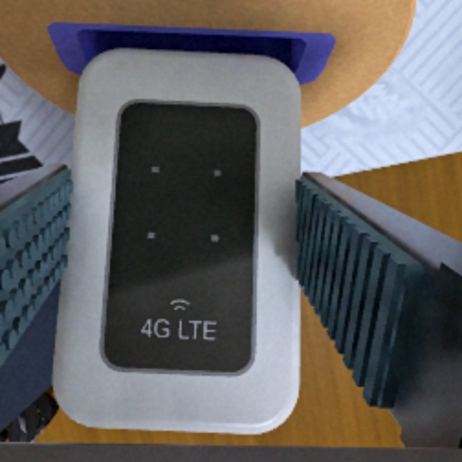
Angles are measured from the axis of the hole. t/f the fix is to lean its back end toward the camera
true
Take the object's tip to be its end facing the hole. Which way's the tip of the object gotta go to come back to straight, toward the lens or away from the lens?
Away
